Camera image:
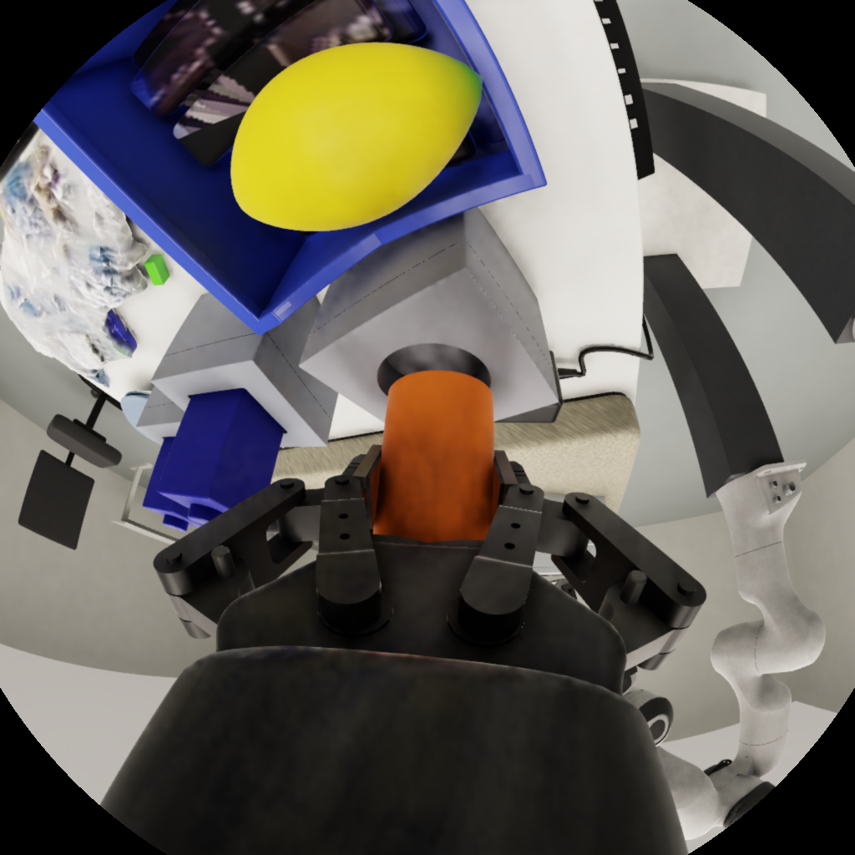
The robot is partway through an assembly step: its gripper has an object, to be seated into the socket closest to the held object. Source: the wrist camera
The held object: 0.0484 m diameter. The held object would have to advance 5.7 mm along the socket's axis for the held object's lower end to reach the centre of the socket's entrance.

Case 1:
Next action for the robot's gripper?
Tilt the object's tail end 6.5 degrees toward the viewer, pivoting on its leading end. Shift the object 4 mm to the left and 3 mm toward the viewer. Then guide it straight in.
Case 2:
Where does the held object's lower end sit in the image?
(440, 397)
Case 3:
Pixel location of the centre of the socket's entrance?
(433, 382)
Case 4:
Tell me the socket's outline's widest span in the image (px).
113 px
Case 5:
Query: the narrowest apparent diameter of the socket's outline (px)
69 px
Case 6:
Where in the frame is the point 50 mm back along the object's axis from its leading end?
(435, 505)
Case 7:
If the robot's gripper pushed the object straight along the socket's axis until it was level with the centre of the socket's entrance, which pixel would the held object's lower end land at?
(441, 387)
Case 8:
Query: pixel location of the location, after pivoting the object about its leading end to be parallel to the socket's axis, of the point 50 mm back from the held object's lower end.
(435, 502)
